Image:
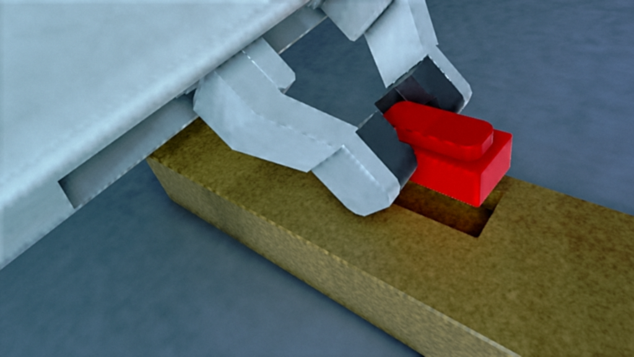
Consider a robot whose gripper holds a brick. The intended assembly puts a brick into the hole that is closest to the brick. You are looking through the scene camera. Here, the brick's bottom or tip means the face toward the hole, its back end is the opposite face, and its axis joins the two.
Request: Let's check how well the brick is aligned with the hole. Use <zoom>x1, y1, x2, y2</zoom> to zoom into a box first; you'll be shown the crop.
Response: <zoom>310, 40, 540, 270</zoom>
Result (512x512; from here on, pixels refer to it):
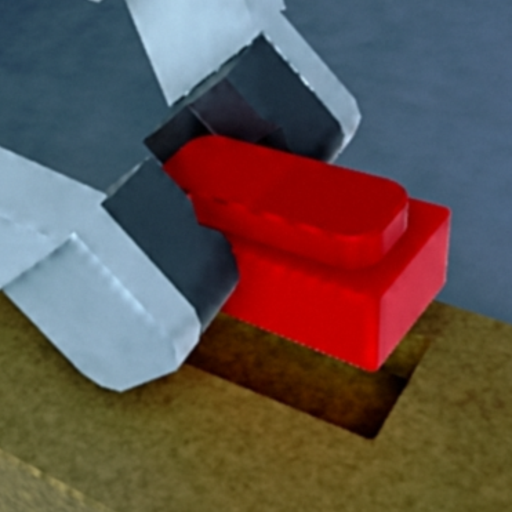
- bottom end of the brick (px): (280, 278)
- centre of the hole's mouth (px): (272, 338)
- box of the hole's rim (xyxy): [123, 257, 432, 441]
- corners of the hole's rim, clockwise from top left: (191, 257), (432, 339), (373, 441), (123, 337)
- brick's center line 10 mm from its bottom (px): (276, 211)
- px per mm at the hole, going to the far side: 5.8
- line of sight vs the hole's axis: 43 deg
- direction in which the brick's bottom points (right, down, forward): [0.24, 0.72, 0.65]
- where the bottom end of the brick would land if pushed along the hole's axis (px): (278, 341)
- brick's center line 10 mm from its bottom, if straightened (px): (283, 212)

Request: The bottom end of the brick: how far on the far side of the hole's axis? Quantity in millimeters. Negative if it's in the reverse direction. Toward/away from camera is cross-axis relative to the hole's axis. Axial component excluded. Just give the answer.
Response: -0.5

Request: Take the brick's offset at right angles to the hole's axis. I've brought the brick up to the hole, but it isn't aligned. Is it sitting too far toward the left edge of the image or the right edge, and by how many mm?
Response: The right edge, 0.7 mm

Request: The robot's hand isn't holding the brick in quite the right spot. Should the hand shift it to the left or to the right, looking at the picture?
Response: It should shift it to the left.

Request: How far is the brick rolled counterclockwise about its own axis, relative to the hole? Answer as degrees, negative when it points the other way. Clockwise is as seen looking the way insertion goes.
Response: -5

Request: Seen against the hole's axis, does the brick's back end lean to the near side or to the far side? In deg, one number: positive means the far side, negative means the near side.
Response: 1

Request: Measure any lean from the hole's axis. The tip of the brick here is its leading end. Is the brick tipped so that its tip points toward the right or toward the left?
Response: Its tip points toward the right.

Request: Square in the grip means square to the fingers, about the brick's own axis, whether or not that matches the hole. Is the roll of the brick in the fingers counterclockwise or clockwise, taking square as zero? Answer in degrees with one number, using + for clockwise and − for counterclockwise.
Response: 6

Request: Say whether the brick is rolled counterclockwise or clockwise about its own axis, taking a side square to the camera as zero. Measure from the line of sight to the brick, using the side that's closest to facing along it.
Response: clockwise
